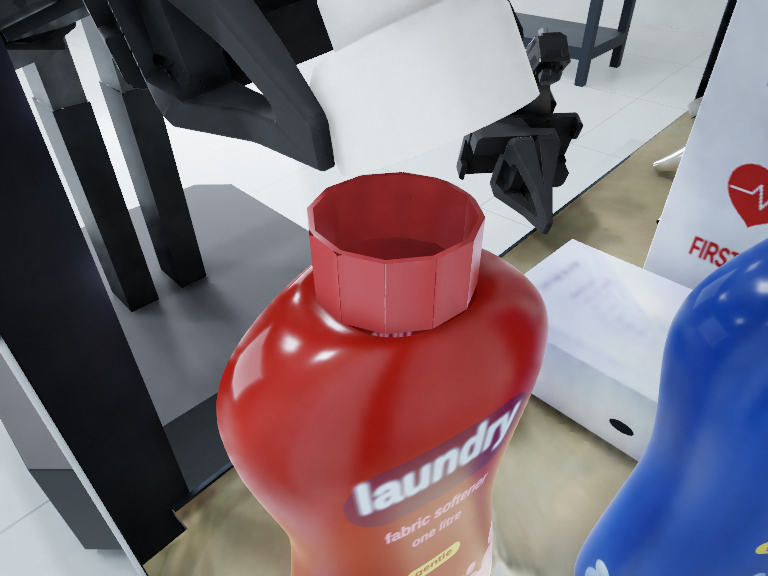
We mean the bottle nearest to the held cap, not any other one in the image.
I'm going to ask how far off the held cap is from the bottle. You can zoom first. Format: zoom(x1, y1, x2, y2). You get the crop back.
zoom(190, 0, 640, 450)
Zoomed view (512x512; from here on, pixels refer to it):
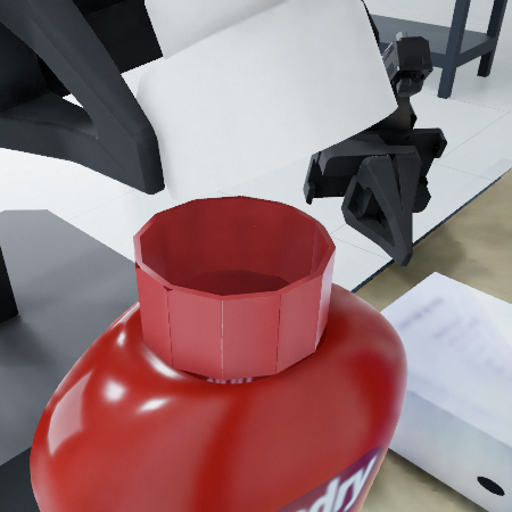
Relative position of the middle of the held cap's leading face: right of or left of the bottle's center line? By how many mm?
8.8 mm right
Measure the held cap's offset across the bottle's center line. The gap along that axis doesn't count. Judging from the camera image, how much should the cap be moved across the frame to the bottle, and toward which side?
8.8 mm toward the left
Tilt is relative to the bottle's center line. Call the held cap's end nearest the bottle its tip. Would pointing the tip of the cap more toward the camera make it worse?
Yes
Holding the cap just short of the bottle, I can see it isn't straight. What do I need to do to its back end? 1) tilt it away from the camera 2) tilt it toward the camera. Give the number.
2
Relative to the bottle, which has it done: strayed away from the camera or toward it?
away
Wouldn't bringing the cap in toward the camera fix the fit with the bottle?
Yes
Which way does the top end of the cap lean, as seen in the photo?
Left
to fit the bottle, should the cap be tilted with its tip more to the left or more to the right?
left
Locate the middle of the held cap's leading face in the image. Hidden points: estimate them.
(279,153)
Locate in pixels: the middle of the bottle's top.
(232,240)
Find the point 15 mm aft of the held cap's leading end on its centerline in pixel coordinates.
(250,75)
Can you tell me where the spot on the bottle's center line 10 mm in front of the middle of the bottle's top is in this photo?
(232,195)
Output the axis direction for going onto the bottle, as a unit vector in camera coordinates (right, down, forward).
[0.02, 0.78, 0.62]
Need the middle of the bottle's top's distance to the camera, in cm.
12.8 cm
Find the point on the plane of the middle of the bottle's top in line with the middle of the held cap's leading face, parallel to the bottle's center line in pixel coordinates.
(275,227)
